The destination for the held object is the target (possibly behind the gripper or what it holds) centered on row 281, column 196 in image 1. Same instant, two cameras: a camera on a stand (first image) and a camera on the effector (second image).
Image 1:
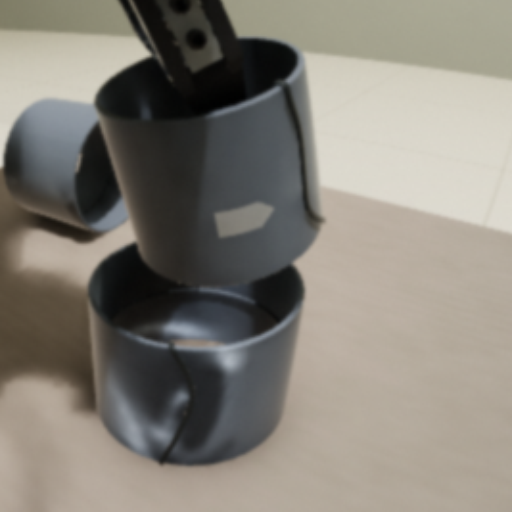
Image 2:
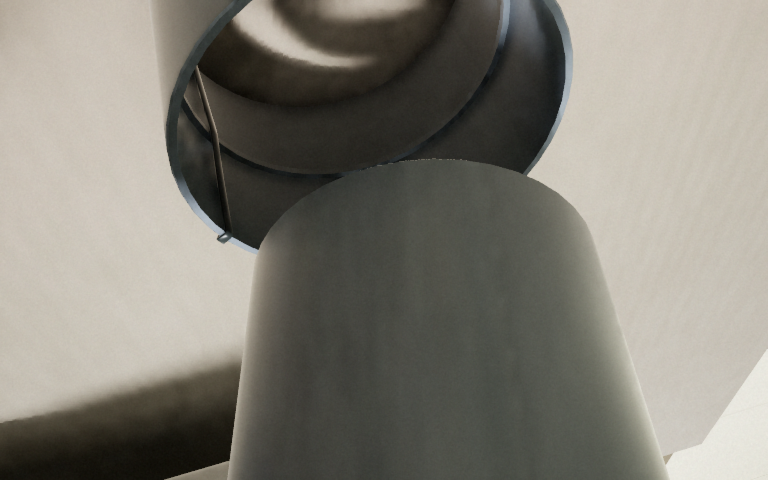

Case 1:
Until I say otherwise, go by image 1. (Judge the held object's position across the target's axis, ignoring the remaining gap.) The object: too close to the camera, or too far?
Too close

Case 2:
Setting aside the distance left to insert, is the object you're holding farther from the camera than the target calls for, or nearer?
Nearer

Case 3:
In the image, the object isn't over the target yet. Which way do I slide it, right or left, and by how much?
Left, 12.8 mm

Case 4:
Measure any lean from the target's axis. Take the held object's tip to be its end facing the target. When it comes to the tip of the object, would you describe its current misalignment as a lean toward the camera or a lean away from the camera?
Away

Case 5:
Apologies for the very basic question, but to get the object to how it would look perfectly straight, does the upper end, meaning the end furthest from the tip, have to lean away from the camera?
Yes

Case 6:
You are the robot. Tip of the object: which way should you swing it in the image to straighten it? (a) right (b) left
b

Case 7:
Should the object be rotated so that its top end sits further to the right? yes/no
yes
